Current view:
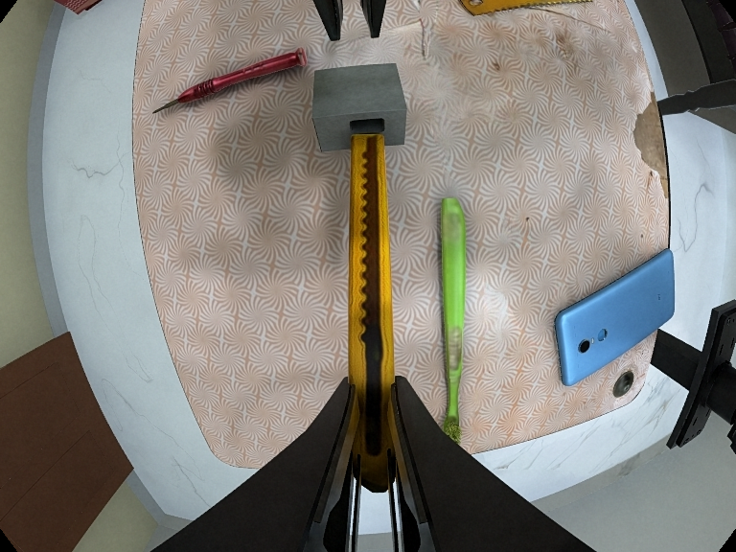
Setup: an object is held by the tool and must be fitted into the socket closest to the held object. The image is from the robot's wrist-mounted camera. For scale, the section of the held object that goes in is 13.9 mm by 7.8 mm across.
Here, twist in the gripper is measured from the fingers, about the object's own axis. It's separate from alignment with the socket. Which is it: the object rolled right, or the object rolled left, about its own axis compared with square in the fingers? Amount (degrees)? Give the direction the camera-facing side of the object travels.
Right, 1°
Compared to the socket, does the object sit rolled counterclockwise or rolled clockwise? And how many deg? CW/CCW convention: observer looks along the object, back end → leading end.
Clockwise, 2°
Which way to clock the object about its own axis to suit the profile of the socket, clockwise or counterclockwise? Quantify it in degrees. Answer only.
Counterclockwise, 2°
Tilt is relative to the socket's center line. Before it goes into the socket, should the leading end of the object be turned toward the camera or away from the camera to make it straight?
toward
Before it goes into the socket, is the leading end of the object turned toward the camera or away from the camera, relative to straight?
away
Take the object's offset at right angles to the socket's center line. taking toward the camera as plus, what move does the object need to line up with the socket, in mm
+5.4 mm
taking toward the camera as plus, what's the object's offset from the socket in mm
-5.4 mm
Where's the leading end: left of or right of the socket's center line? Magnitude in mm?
Left, 0.6 mm
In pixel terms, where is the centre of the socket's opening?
(367, 126)
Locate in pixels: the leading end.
(367, 139)
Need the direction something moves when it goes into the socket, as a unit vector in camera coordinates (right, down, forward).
[-0.07, -0.95, 0.29]
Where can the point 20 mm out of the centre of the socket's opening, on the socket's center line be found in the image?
(371, 162)
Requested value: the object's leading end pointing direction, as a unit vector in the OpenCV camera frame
[-0.01, -0.94, 0.34]
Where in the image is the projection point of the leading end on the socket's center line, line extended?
(367, 130)
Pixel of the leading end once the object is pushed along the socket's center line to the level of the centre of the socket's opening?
(366, 134)
